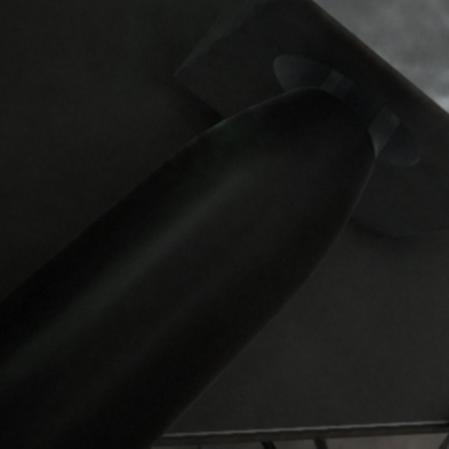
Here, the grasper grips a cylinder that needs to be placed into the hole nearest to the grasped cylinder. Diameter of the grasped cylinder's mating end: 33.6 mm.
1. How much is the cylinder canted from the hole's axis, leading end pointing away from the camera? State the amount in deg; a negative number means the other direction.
+18
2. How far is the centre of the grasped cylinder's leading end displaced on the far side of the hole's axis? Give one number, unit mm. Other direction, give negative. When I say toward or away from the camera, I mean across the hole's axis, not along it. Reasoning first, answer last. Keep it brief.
Leading end at [333, 130], hole at [345, 112]
Gap along the axis ≈ 5.1 mm
Pushed straight in, it lands at [345, 112]
Its miss has a component of 0.5 px away from the camera
Scale that way ≈ 1.42 px/mm
Offset = 0.5 / 1.42 = 0.4 mm
So: +0.4
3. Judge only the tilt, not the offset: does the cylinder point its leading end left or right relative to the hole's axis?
Right
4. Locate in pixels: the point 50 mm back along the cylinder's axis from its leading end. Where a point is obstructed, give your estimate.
[183, 270]
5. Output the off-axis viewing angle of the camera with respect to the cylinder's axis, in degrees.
55°
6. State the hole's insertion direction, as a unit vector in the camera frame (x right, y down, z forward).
[0.55, -0.79, 0.28]
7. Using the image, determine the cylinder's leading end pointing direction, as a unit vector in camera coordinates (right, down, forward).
[0.59, -0.58, 0.57]
